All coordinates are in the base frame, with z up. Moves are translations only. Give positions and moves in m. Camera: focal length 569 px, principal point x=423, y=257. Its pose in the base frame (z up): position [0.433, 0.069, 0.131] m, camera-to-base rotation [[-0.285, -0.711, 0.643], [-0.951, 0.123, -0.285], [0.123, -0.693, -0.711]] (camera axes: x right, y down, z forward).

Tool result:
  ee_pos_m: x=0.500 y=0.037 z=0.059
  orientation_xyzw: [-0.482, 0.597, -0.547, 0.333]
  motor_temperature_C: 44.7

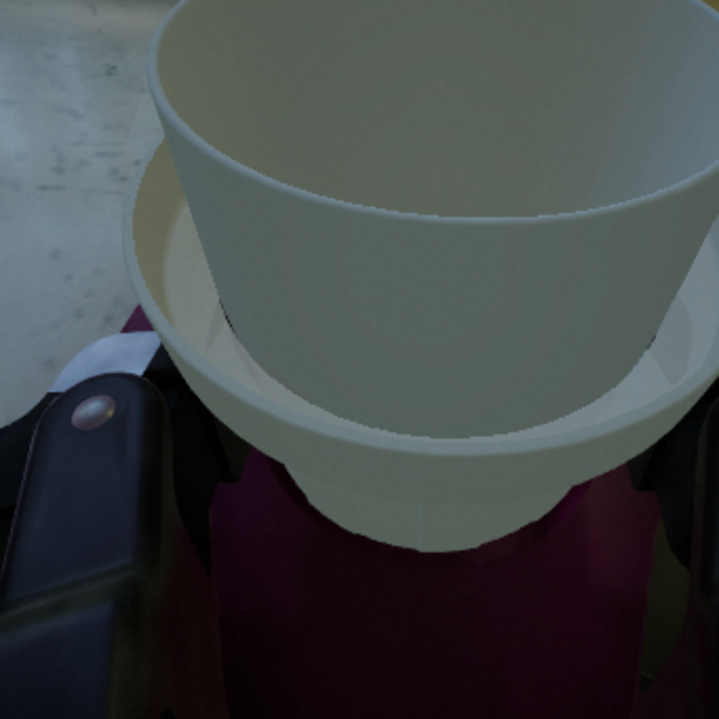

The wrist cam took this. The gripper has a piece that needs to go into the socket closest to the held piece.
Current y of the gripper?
0.037
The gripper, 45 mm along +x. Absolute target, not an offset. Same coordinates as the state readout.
x=0.545 y=0.037 z=0.059
